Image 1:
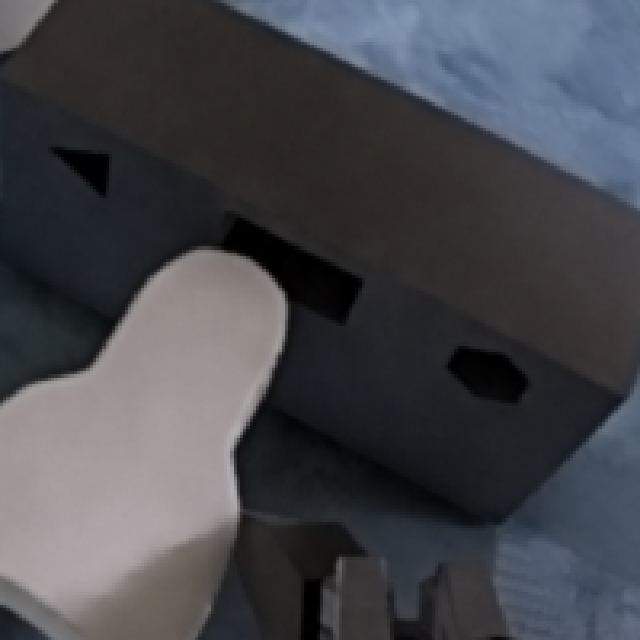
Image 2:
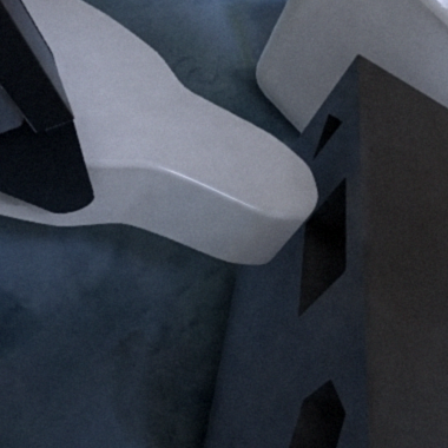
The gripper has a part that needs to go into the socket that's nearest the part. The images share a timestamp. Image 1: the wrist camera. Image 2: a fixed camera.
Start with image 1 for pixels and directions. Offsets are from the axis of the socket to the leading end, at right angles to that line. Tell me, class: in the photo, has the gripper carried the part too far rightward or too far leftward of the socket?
It has carried it too far leftward.
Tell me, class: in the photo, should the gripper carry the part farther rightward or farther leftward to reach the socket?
It should carry it farther rightward.
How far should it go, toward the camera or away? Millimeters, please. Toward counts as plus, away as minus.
+2.4 mm
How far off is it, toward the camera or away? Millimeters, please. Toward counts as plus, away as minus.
-2.4 mm
